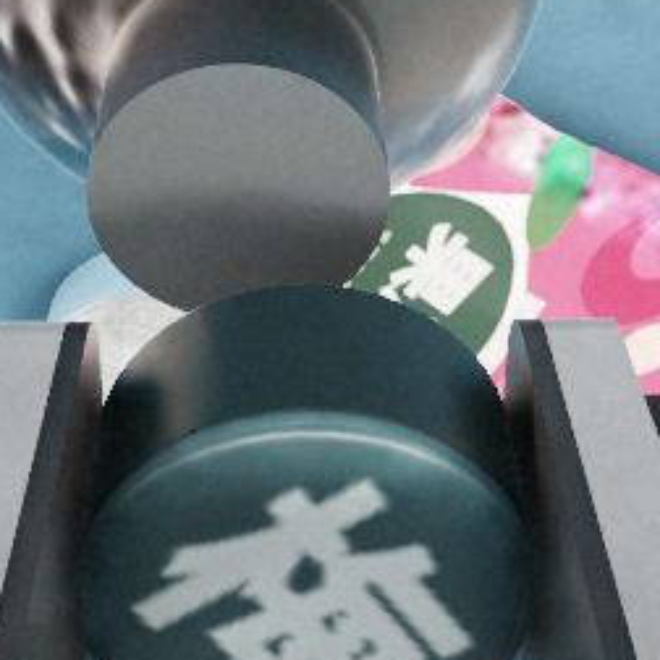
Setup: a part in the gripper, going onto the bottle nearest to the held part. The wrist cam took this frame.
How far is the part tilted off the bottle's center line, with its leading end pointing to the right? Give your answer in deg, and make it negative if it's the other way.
0

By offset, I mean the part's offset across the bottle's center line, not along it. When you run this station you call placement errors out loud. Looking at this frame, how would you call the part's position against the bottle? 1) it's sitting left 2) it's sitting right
2

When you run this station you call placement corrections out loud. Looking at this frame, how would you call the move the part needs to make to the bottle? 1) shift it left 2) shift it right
1

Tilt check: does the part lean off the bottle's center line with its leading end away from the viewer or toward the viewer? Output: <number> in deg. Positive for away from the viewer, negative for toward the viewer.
3

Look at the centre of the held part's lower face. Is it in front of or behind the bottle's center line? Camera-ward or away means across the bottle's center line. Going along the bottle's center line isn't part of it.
Behind

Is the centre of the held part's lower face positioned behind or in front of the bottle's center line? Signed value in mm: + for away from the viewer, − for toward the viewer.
10.2

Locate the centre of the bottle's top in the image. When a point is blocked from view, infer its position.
(238, 198)

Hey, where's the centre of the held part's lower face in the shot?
(303, 456)

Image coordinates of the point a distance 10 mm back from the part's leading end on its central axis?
(305, 554)

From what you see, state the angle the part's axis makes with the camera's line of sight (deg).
39

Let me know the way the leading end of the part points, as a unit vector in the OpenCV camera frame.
[-0.02, -0.44, 0.90]

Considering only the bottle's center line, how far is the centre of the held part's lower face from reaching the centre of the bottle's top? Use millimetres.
18.3 mm

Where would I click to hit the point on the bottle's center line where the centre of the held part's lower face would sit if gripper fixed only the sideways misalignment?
(233, 344)

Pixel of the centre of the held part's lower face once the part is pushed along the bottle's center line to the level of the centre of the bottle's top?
(299, 301)

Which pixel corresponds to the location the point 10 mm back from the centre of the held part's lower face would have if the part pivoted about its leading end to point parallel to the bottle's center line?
(306, 560)
